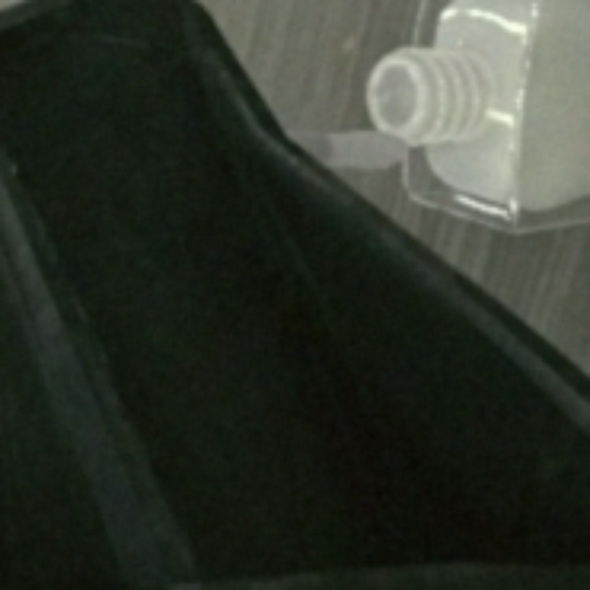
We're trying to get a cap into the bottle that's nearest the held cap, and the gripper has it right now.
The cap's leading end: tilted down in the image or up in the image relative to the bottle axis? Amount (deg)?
down, 1°
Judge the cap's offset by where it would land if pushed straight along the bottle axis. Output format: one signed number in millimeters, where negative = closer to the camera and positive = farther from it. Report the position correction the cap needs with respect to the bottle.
1.9
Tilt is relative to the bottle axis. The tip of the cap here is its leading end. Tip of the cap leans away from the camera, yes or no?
No
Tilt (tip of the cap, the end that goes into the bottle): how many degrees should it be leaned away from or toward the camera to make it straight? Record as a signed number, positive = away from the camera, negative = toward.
4°
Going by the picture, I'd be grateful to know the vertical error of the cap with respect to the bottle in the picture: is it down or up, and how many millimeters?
Down, 6.2 mm
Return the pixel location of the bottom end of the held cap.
[402, 148]
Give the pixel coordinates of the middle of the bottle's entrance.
[394, 96]
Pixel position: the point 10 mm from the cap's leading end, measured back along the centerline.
[334, 150]
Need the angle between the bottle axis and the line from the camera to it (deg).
47°
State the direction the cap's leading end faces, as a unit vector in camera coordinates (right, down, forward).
[0.82, 0.03, 0.57]
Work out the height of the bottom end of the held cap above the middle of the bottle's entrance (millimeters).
0.8 mm
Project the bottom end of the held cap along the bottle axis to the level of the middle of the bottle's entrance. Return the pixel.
[407, 148]
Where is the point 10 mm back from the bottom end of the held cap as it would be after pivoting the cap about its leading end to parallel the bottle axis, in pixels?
[338, 152]
